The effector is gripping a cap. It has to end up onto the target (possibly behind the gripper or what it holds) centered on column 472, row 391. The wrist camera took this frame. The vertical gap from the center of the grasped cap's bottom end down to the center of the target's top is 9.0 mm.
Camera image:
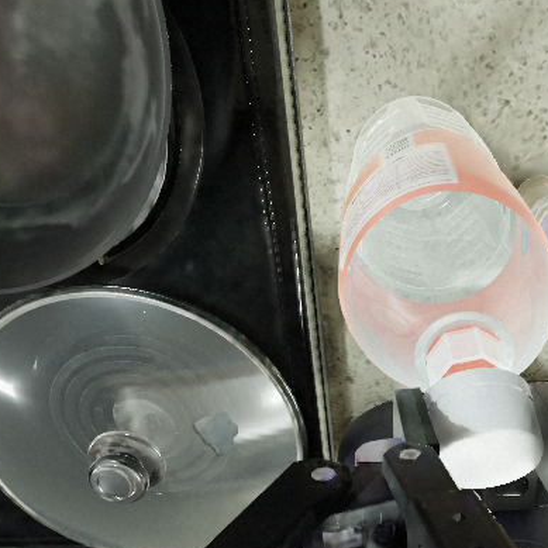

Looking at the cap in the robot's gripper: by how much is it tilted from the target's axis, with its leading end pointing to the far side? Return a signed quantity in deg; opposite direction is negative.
-21
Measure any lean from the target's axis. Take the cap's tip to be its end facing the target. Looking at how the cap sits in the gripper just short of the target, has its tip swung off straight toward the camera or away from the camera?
Its tip has swung 21° toward the camera.
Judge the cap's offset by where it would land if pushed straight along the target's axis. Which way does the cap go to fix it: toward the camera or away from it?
Away from the camera, 2.9 mm.
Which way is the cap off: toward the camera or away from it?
Toward the camera, 2.9 mm.
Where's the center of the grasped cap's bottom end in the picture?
(473, 401)
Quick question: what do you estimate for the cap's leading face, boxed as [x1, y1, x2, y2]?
[418, 366, 529, 431]
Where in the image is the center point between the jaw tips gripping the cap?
(471, 417)
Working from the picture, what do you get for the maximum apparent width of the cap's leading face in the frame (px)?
112
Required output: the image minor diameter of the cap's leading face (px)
62
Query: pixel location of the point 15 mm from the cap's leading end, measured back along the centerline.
(483, 446)
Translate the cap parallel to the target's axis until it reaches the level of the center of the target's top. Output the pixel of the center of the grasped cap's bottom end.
(469, 383)
